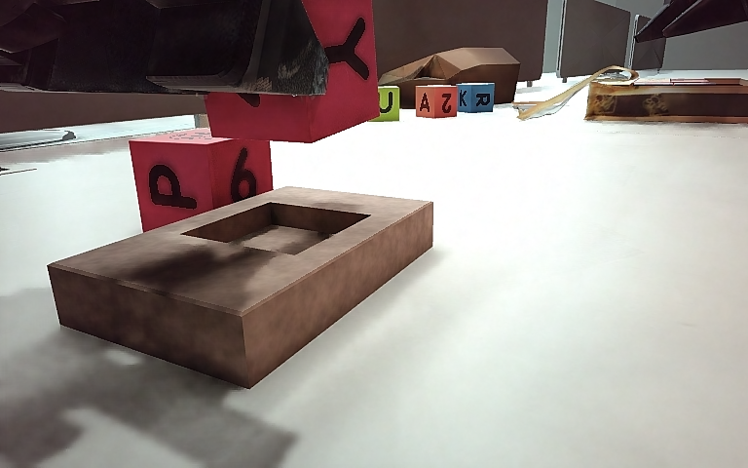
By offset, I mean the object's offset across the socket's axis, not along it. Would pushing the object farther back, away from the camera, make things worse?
Yes
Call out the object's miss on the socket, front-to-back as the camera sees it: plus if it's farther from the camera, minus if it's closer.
+15.4 mm
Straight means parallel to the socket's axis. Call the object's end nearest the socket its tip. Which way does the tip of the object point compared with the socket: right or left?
Right
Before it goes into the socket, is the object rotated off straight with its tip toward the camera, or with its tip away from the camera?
It's rotated with its tip away from the camera.
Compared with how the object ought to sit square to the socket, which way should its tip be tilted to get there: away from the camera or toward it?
Toward it
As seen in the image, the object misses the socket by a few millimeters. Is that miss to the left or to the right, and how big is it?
To the right, 10.3 mm
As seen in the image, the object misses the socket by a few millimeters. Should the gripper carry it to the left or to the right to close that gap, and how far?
To the left, 10.3 mm
